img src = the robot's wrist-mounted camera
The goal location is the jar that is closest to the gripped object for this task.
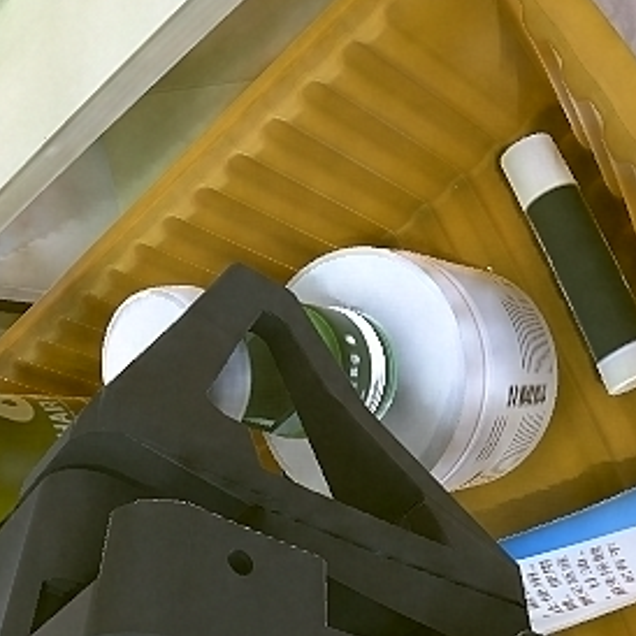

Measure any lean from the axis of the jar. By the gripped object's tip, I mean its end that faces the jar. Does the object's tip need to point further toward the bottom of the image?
Yes
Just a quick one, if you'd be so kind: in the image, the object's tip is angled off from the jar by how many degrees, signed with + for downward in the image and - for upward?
-8°
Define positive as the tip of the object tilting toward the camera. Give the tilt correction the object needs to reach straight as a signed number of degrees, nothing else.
3
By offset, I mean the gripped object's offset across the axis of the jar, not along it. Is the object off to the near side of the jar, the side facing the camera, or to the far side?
far
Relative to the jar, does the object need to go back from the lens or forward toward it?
Forward toward the lens, 1.6 mm.
